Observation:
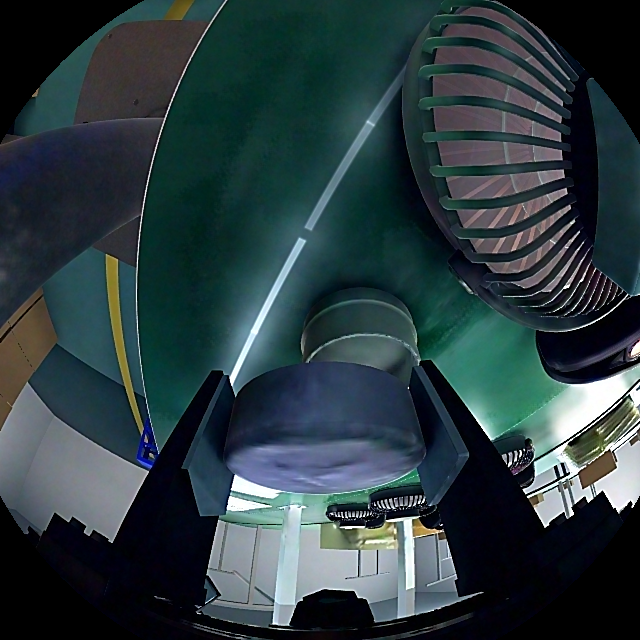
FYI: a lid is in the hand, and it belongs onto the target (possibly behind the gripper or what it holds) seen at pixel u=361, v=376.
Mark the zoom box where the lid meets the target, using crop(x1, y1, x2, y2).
crop(150, 150, 500, 500)
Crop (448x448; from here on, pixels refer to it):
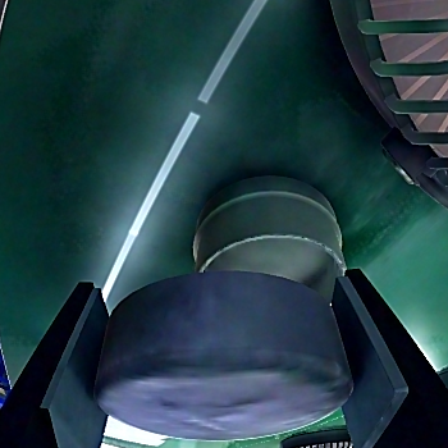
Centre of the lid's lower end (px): (222, 346)
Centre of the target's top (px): (271, 289)
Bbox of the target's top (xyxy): [193, 232, 347, 329]
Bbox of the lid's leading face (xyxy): [107, 270, 335, 387]
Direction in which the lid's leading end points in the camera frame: [-0.02, -0.62, 0.78]
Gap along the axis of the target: 32.6 mm
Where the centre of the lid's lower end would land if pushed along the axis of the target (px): (226, 259)
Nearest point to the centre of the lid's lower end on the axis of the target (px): (275, 369)
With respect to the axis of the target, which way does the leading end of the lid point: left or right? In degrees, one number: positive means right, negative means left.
-4
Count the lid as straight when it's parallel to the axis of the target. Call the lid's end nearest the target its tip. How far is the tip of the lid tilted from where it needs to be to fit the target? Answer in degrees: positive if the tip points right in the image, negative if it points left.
-4°
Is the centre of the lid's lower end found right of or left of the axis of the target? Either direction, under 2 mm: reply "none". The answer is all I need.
Left
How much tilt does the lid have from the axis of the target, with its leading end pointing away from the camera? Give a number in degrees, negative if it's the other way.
1
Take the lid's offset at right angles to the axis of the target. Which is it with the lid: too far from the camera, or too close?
Too close to the camera, 17.1 mm.
